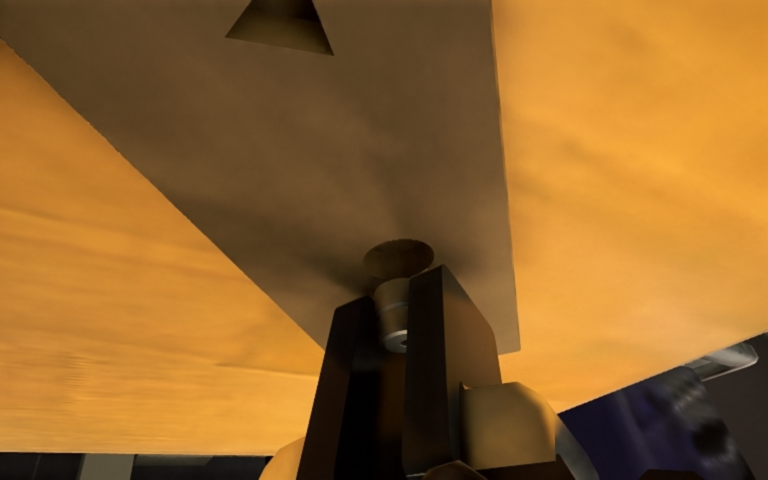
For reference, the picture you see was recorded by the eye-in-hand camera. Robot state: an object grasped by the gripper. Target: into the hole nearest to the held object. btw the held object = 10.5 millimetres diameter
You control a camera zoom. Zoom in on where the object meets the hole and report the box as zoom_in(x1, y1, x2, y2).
zoom_in(310, 200, 450, 340)
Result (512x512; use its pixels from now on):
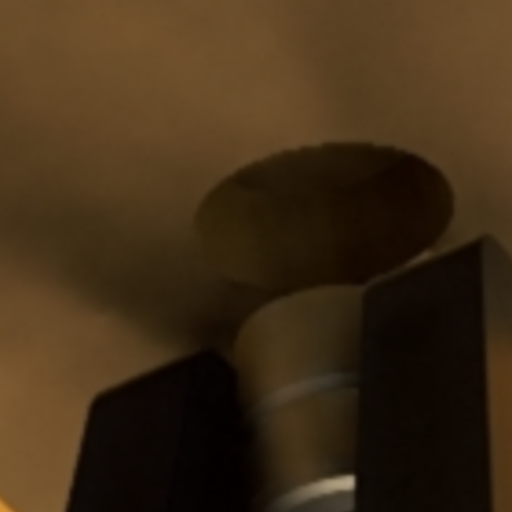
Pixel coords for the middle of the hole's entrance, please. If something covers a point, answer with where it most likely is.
(323, 221)
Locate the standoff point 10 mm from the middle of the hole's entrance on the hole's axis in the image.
(348, 391)
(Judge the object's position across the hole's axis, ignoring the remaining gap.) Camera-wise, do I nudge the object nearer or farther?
nearer
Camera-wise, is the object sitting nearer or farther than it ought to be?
farther
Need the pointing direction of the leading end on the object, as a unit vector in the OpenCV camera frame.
[-0.09, -0.80, 0.59]
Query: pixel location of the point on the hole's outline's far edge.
(333, 287)
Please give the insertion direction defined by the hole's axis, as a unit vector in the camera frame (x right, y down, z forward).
[-0.11, -0.81, 0.58]
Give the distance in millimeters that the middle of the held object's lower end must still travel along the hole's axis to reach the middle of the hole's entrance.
4 mm
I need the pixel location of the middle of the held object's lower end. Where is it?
(332, 333)
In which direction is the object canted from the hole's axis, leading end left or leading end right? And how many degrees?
Right, 1 degree
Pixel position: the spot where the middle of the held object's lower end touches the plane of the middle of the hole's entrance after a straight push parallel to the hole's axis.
(323, 270)
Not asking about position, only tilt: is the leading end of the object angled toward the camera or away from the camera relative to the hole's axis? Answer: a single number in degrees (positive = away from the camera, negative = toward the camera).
+1
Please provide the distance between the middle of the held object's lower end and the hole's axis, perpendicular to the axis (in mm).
5 mm
